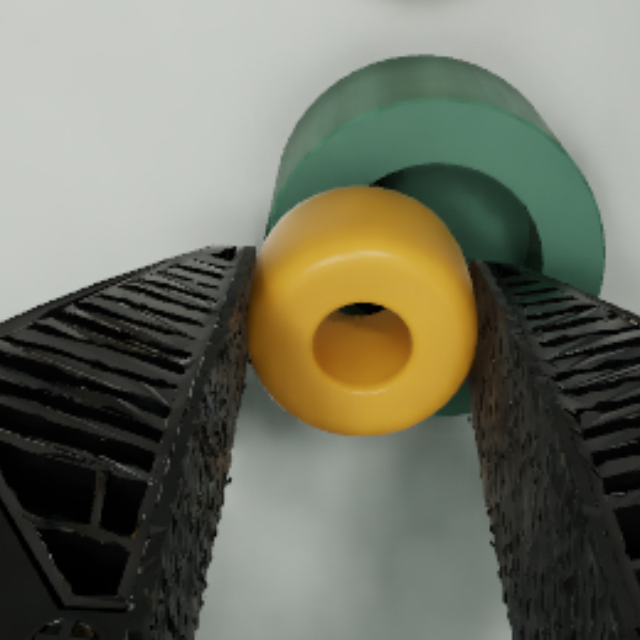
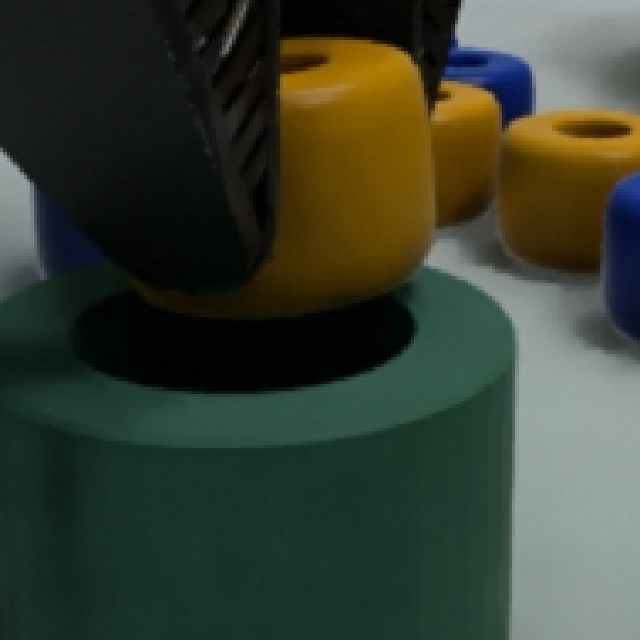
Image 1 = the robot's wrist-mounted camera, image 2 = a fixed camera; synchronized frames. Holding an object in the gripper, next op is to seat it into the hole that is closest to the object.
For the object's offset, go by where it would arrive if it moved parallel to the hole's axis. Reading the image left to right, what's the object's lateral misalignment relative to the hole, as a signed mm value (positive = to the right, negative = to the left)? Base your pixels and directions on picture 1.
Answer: -10 mm
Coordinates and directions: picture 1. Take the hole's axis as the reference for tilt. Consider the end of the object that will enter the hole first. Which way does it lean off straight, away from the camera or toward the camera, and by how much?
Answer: Toward the camera, 5°
